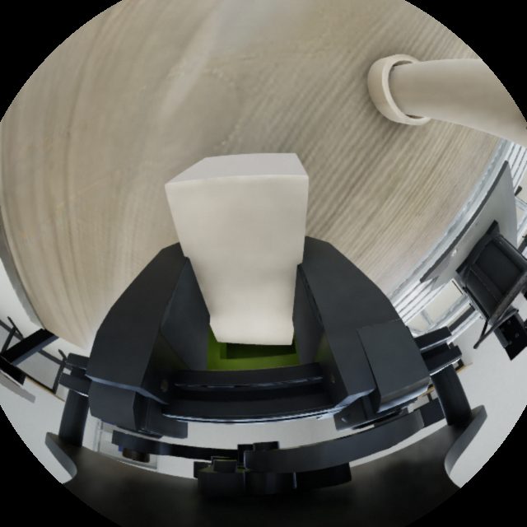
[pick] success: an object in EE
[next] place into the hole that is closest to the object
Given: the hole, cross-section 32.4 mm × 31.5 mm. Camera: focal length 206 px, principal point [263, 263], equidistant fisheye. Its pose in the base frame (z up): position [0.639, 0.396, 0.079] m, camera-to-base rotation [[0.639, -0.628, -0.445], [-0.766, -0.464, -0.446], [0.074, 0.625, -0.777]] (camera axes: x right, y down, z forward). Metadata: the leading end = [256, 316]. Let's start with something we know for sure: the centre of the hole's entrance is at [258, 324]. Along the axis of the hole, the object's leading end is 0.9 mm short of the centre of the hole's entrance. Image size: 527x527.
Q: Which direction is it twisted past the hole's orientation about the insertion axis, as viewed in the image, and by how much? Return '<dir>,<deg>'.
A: clockwise,8.2

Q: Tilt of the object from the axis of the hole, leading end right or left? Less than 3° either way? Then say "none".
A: none

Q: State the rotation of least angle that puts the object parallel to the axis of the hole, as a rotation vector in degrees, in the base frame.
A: [0, 0, -1]

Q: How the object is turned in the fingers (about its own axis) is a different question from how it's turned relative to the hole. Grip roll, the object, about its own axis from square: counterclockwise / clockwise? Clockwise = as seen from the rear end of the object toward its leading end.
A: Clockwise

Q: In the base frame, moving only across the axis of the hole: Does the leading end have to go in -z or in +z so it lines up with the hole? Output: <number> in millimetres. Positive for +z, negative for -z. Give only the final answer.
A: 3.4

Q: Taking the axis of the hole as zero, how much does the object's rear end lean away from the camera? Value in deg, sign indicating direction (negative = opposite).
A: -0.3

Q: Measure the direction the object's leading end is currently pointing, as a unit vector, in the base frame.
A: [-0.74, -0.67, -0.01]

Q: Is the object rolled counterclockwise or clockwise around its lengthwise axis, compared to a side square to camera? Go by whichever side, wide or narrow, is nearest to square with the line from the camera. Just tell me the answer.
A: Clockwise

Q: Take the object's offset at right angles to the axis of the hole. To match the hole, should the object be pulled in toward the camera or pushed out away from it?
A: Pulled in

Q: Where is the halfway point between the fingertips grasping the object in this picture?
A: [247, 265]

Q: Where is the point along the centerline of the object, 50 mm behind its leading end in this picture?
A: [245, 207]

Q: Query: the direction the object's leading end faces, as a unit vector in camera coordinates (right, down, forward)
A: [0.04, 0.77, 0.63]

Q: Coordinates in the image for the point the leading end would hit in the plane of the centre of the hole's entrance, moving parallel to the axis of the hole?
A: [256, 317]

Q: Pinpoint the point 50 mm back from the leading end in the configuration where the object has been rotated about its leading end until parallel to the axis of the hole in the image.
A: [247, 207]

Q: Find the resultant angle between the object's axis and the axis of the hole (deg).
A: 0.6°
